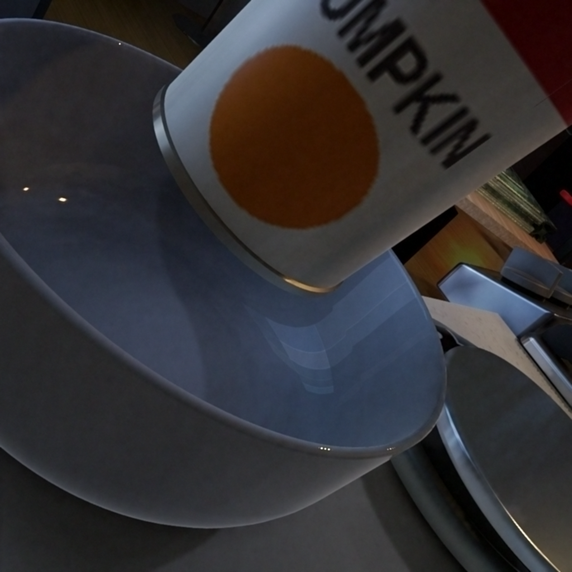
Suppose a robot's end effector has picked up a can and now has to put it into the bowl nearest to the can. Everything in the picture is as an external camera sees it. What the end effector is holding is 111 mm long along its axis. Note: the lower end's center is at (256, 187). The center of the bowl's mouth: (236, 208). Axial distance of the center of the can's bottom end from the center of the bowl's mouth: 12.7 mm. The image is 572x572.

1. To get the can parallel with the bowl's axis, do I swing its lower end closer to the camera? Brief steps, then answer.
If it were straight, the can would be seen about 69° from end-on
It's seen about 67° from end-on
Its upper end leans 69 - 67 = 2° closer to the camera, so its lower end points farther from the camera
=> yes

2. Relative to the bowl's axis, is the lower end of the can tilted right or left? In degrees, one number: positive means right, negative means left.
-10

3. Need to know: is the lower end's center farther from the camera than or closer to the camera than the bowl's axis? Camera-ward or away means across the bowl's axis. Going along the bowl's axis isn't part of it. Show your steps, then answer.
Lower end at (256, 187), bowl at (236, 208)
Gap along the axis ≈ 12.7 mm
Pushed straight in, it lands at (232, 217)
Its miss has a component of 10.0 px closer to the camera
Scale that way ≈ 1.34 px/mm
Offset = 10.0 / 1.34 = 7.5 mm
=> closer
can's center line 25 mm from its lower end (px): (320, 133)
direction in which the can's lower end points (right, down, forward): [-0.73, 0.52, 0.45]
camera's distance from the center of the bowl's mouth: 19.7 cm
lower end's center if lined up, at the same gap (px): (260, 178)
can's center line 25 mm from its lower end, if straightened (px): (309, 121)
